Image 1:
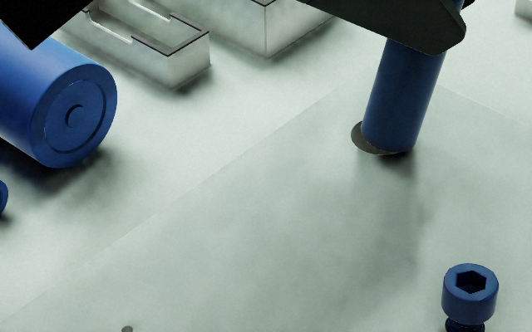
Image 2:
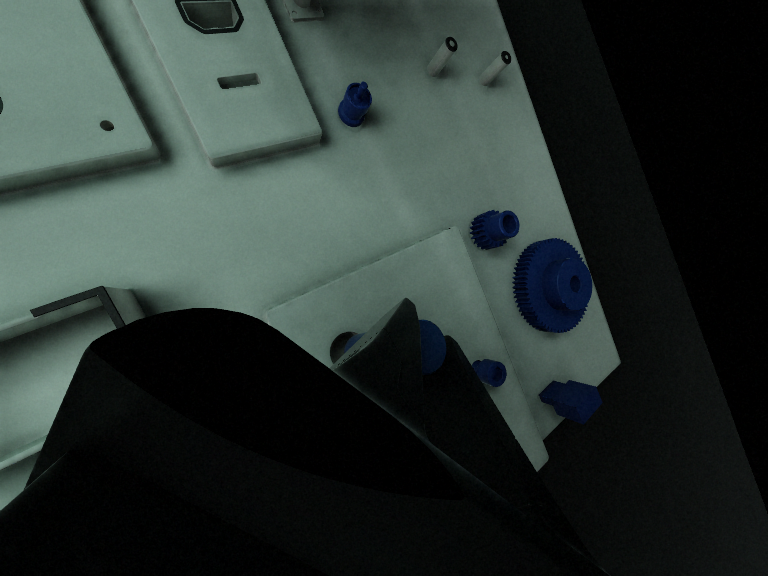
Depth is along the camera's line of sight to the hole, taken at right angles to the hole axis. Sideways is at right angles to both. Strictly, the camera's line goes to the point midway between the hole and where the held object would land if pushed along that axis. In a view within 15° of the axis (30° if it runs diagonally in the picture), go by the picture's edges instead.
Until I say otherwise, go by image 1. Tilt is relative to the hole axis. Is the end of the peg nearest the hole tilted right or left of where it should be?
left
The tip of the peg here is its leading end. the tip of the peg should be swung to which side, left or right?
right
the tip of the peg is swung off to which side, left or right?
left
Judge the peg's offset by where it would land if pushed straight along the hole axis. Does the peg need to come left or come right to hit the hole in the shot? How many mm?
Left, 1.9 mm
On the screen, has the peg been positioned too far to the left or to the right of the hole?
It has been positioned too far to the right.
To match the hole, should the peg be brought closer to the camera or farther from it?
Farther
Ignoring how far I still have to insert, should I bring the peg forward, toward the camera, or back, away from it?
I should bring it back.
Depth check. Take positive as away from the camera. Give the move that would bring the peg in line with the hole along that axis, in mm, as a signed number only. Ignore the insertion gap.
+3.9
